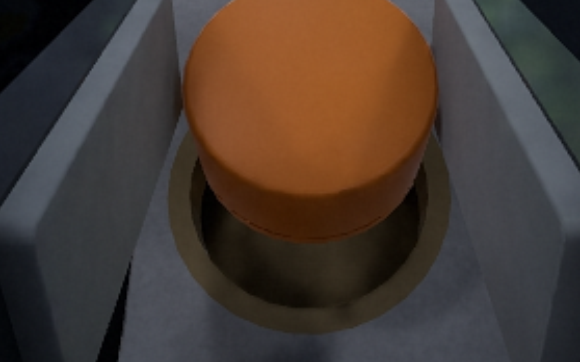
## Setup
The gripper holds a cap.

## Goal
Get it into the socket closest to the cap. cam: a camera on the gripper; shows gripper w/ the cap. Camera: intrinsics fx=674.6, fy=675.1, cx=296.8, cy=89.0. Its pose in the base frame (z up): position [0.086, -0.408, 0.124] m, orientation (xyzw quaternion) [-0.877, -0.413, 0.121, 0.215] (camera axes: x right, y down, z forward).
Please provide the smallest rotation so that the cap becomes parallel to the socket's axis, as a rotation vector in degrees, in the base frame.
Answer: [1, 0, 0]
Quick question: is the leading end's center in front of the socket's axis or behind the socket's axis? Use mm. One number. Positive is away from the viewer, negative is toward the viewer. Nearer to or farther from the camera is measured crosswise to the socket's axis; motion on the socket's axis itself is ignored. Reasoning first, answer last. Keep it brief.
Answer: Leading end at (310, 135), socket at (308, 186)
Gap along the axis ≈ 10.7 mm
Pushed straight in, it lands at (311, 163)
Its miss has a component of 22.5 px away from the viewer
Scale that way ≈ 5.93 px/mm
Offset = 22.5 / 5.93 = 3.8 mm
Final answer: 3.8
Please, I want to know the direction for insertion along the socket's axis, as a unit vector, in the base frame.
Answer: [0.00, 0.00, -1.00]
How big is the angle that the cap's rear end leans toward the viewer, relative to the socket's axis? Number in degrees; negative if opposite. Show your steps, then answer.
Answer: If it were straight, the cap would be seen about 25° from end-on
It's seen about 25° from end-on
Its rear end leans 25 - 25 = 0°
Final answer: 0
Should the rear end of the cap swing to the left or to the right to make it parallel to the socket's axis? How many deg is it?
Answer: Left, 1°
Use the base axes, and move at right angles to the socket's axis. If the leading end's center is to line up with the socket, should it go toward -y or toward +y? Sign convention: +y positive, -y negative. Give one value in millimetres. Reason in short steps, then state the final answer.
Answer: Move to the right ≈ -0.7 mm, along [0.60, 0.80, 0.00]
Move away from the viewer ≈ -3.8 mm, along [-0.80, 0.60, 0.00]
y: -0.7 × 0.8 + -3.8 × 0.6 = -2.8 mm
Final answer: -2.8
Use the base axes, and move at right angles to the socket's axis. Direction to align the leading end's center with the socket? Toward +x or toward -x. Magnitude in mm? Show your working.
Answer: Move to the right ≈ -0.7 mm, along [0.60, 0.80, 0.00]
Move away from the viewer ≈ -3.8 mm, along [-0.80, 0.60, 0.00]
x: -0.7 × 0.6 + -3.8 × -0.8 = 2.6 mm
Final answer: +x, 2.6 mm
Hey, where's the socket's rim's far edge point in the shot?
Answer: (303, 82)
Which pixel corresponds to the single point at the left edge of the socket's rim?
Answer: (189, 191)
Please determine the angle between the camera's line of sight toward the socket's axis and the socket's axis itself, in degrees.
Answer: 20°
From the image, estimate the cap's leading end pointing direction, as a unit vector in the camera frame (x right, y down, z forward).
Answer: [0.02, 0.48, 0.87]
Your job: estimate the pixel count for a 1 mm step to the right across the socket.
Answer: 6.4
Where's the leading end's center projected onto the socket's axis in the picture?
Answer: (306, 159)
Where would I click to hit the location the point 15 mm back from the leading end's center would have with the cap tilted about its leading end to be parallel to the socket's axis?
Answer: (308, 86)
